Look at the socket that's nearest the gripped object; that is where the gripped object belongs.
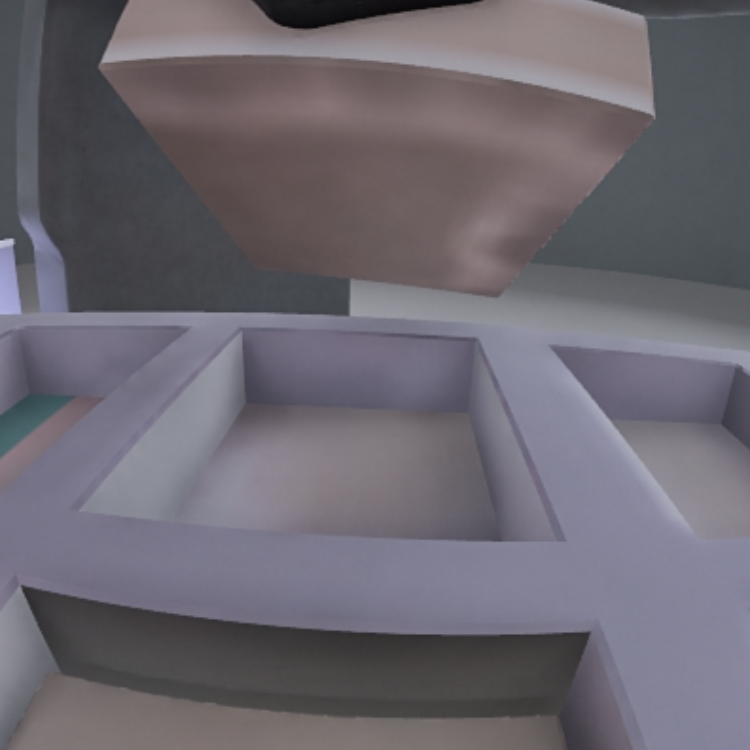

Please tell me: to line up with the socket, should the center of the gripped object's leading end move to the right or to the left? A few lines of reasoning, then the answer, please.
Bottom at (372,218), socket at (339,395)
Gap along the axis ≈ 21.8 mm
Pushed straight in, it lands at (365,411)
Its miss has a component of 26.8 px to the right
Scale that way ≈ 8.38 px/mm
Offset = 26.8 / 8.38 = 3.2 mm
=> left

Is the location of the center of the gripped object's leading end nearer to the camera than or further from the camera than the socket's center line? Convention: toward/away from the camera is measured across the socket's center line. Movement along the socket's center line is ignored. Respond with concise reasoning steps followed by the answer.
Bottom at (372,218), socket at (339,395)
Gap along the axis ≈ 21.8 mm
Pushed straight in, it lands at (365,411)
Its miss has a component of 15.2 px nearer to the camera
Scale that way ≈ 3.26 px/mm
Offset = 15.2 / 3.26 = 4.7 mm
=> nearer

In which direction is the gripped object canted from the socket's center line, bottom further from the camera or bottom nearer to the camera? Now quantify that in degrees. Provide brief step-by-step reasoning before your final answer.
If it were straight, the gripped object would be seen about 86° from end-on
It's seen about 111° from end-on
Its rear end leans 111 - 86 = 25° further from the camera, so its bottom points nearer to the camera
=> 25° nearer

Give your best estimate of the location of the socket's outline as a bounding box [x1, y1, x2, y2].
[73, 330, 562, 539]

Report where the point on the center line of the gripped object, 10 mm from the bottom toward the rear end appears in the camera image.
(385,136)

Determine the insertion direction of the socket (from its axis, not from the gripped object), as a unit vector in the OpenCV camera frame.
[-0.06, 0.92, 0.40]

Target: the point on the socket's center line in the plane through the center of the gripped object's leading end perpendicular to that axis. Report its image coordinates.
(342,214)

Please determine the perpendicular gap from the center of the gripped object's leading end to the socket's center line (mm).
5.7
